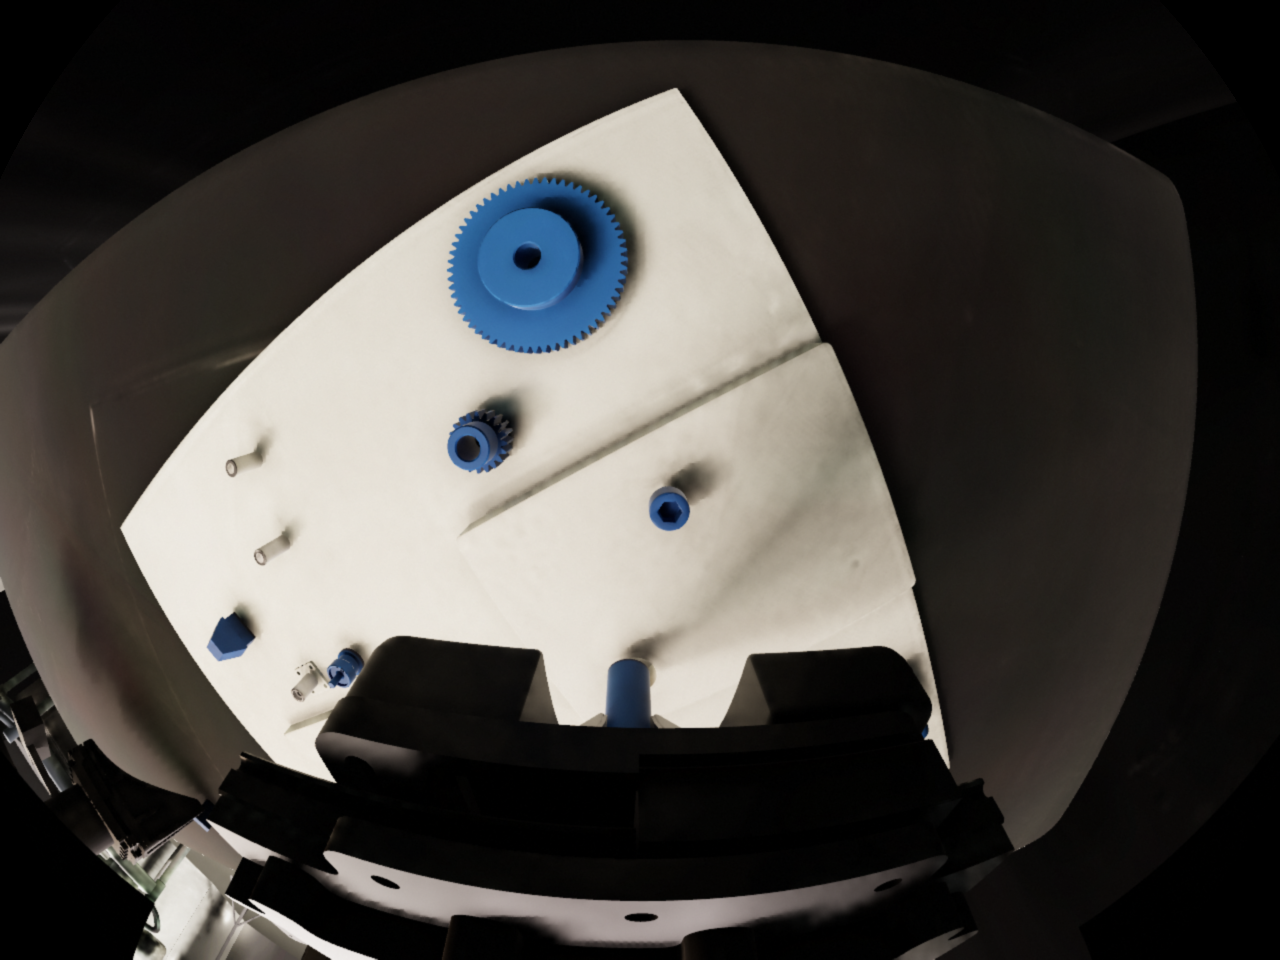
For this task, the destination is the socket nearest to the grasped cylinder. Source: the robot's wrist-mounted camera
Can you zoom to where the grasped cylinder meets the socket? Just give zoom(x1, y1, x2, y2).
zoom(560, 580, 710, 730)
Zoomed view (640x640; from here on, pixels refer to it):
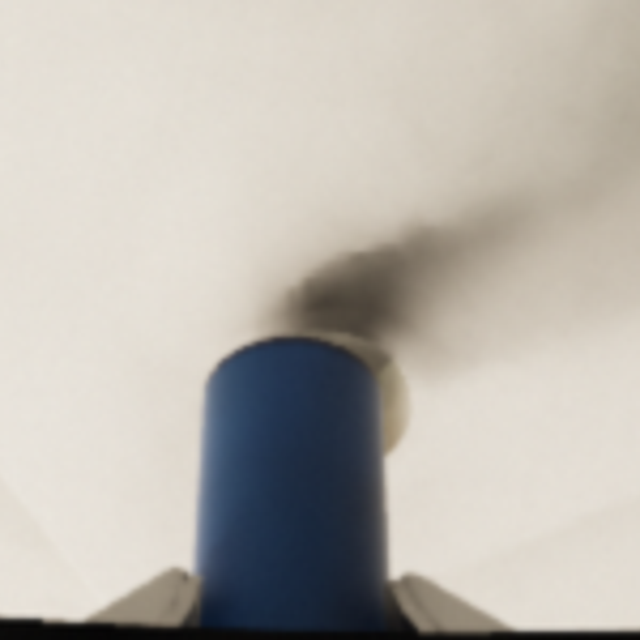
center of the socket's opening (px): (319, 407)
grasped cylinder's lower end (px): (292, 398)
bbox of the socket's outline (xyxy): [226, 332, 411, 477]
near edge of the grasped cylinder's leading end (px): (292, 332)
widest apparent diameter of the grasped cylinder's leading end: 180 px
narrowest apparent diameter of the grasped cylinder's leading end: 127 px
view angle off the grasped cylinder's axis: 43 deg
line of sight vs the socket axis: 37 deg
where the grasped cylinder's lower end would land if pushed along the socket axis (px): (293, 352)
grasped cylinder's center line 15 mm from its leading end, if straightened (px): (292, 503)

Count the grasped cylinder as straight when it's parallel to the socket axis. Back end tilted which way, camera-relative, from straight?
Away from the camera.

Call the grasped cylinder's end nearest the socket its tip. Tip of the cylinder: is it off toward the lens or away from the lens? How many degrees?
Toward the lens, 7°

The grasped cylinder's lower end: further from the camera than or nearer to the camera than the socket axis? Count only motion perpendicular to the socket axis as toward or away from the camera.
nearer
